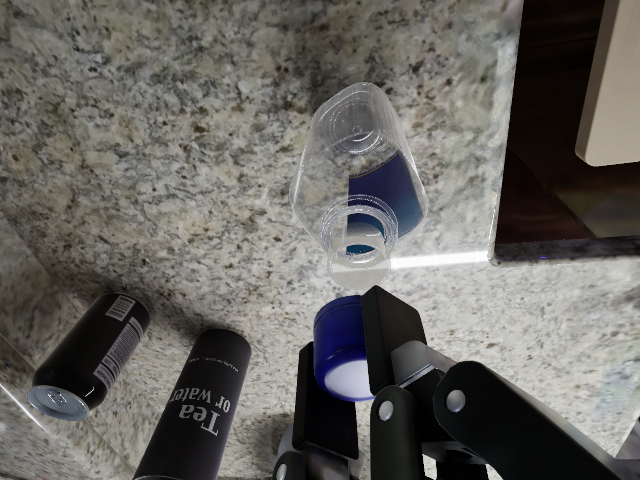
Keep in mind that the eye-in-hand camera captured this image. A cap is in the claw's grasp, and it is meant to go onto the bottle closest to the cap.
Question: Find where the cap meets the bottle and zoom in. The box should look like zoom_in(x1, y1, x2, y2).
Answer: zoom_in(240, 200, 480, 440)
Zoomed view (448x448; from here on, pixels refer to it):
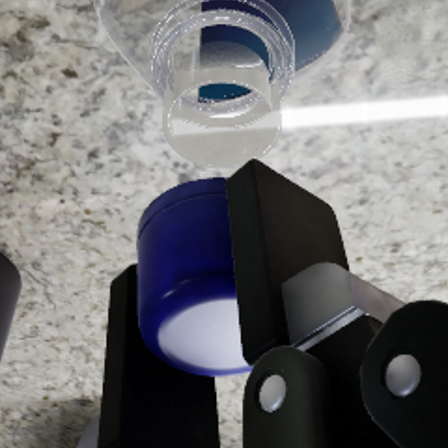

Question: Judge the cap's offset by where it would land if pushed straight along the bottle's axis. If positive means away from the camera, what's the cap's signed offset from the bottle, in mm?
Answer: +13.4 mm

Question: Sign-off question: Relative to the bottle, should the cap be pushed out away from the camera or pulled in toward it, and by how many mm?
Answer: In toward the camera, 13.4 mm

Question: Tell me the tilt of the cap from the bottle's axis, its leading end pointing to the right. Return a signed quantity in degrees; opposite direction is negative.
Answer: -5

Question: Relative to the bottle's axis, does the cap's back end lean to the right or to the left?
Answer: right

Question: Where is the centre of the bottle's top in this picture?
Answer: [221, 124]

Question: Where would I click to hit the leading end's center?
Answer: [213, 231]

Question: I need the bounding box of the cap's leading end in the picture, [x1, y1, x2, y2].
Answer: [137, 176, 290, 280]

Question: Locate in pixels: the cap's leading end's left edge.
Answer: [137, 235]

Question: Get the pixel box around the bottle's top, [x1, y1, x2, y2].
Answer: [162, 75, 282, 168]

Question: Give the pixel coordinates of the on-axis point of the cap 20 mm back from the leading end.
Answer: [223, 319]

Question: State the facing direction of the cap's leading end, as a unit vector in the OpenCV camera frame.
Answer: [-0.01, -0.58, 0.82]

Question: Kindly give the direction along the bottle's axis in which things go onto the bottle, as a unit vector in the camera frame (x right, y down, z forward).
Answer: [0.08, -0.57, 0.82]

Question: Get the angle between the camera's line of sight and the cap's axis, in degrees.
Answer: 49°

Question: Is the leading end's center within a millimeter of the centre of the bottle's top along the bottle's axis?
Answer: no

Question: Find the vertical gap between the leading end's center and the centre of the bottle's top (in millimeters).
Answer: 17.6 mm

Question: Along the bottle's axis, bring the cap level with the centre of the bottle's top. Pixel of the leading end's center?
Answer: [213, 171]
